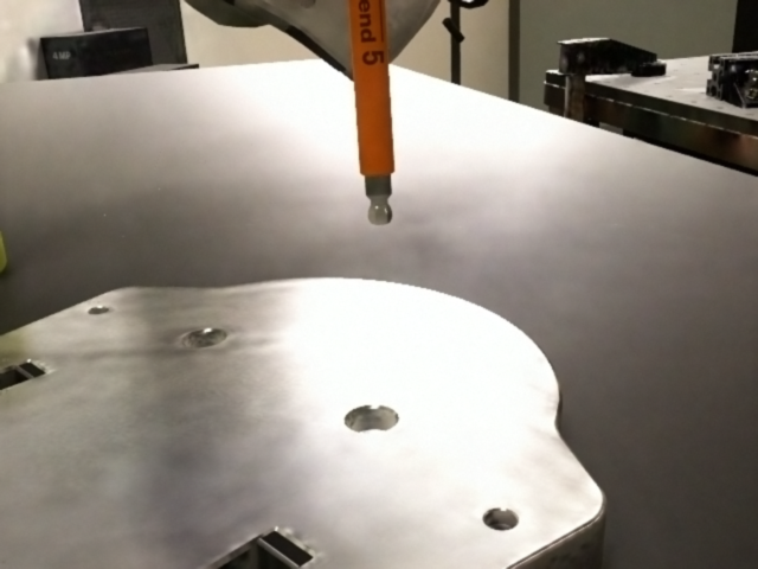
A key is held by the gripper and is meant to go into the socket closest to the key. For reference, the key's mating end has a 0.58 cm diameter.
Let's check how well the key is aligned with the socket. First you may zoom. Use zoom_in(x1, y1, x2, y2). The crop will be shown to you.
zoom_in(130, 50, 530, 450)
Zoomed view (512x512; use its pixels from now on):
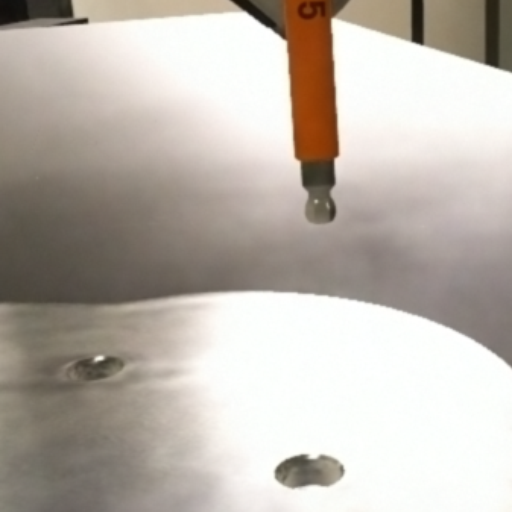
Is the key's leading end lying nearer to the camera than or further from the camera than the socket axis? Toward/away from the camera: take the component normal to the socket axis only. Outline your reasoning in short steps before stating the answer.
Bottom at (321, 222), socket at (309, 471)
Gap along the axis ≈ 46.3 mm
Pushed straight in, it lands at (331, 454)
Its miss has a component of 15.7 px further from the camera
Scale that way ≈ 2.69 px/mm
Offset = 15.7 / 2.69 = 5.8 mm
Answer: Further
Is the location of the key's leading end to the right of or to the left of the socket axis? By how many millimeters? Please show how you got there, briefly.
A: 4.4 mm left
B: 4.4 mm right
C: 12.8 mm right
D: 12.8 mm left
Bottom at (321, 222), socket at (309, 471)
Gap along the axis ≈ 46.3 mm
Pushed straight in, it lands at (331, 454)
Its miss has a component of 23.2 px to the right
Scale that way ≈ 5.33 px/mm
Offset = 23.2 / 5.33 = 4.4 mm
Answer: B
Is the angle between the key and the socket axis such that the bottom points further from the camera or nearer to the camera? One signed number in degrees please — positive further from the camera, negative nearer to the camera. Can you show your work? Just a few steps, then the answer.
If it were straight, the key would be seen about 73° from end-on
It's seen about 78° from end-on
Its top leans 78 - 73 = 5° further from the camera, so its bottom points nearer to the camera
Answer: -5
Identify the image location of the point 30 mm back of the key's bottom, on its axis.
(310, 45)
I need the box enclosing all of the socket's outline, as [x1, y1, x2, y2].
[277, 455, 341, 488]
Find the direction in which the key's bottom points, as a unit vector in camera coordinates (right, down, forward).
[0.06, 0.96, 0.28]
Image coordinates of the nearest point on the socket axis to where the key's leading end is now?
(296, 233)
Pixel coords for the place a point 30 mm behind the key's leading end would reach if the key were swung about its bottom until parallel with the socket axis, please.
(313, 47)
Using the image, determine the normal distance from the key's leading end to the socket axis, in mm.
7.3 mm
